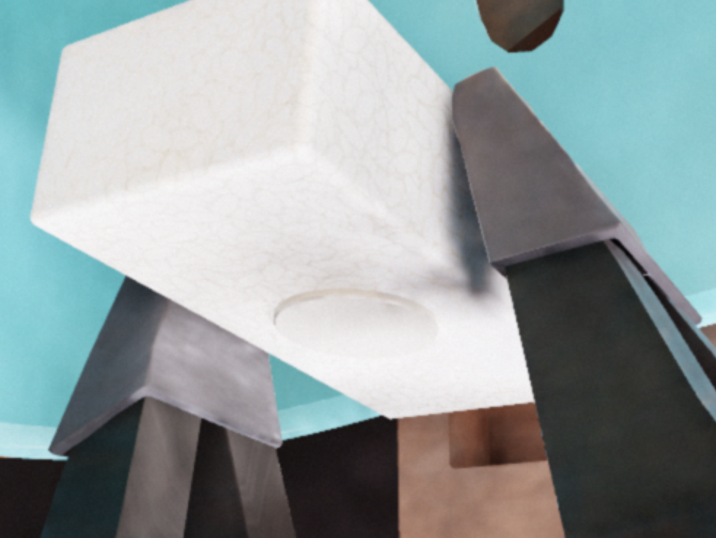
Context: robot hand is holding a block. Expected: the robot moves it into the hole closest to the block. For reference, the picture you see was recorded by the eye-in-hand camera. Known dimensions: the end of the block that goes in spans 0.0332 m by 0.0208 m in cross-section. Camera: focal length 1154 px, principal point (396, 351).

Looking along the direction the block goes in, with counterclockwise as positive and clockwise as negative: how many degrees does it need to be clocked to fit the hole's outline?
2°

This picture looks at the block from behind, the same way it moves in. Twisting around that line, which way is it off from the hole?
Clockwise.

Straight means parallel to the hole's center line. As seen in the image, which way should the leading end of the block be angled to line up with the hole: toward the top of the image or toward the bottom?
top

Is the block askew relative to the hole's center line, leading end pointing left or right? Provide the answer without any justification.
right

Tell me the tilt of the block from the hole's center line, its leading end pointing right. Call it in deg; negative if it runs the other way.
7

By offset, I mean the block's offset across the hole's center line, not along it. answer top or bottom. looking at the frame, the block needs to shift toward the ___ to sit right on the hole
bottom

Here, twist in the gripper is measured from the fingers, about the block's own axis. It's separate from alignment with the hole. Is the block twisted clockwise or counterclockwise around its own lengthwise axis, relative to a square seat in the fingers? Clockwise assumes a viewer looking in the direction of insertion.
clockwise
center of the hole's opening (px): (549, 391)
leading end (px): (493, 338)
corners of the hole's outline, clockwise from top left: (446, 339), (653, 310), (664, 450), (449, 469)
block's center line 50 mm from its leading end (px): (283, 178)
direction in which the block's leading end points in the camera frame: [0.51, 0.33, 0.79]
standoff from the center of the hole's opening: 20 mm
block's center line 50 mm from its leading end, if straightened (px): (327, 216)
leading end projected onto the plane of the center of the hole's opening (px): (538, 370)
